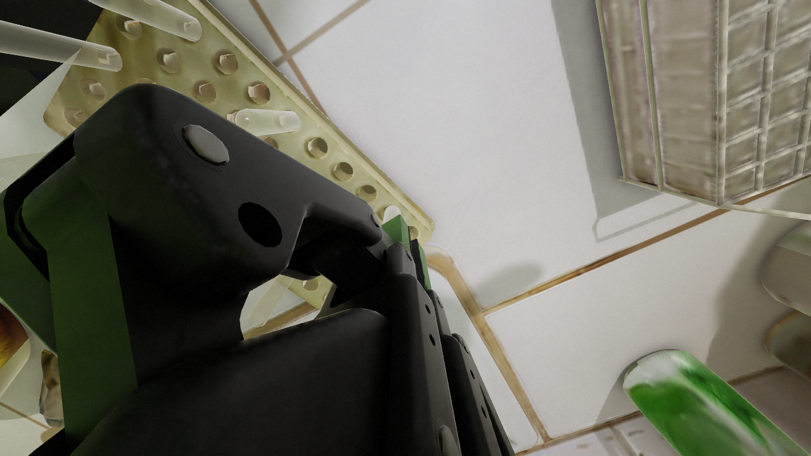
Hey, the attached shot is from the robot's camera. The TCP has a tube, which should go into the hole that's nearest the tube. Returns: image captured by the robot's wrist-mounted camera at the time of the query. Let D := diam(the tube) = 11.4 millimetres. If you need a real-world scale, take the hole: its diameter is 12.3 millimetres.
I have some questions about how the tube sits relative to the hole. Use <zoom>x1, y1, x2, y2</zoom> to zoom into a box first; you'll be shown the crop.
<zoom>340, 160, 440, 260</zoom>
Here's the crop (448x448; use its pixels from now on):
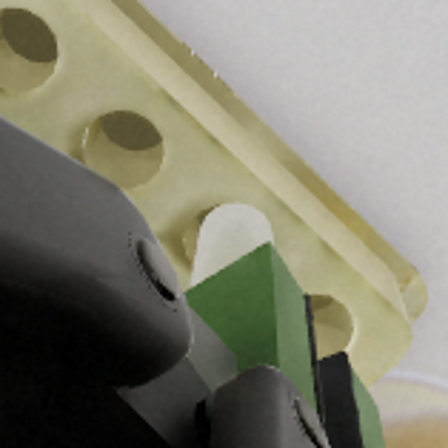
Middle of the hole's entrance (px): [223, 242]
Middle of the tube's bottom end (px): [236, 236]
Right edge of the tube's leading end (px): [273, 238]
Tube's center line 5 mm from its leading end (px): [235, 247]
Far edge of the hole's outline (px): [221, 279]
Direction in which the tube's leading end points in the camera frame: [-0.02, -0.39, 0.92]
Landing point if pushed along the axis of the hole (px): [236, 233]

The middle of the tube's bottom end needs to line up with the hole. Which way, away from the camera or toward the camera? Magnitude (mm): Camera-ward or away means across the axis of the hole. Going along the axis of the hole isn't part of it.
Away, 1.6 mm

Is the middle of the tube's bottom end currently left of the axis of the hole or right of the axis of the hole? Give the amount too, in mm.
Right, 2.0 mm

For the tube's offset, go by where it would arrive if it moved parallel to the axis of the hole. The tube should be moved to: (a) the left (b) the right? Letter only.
a
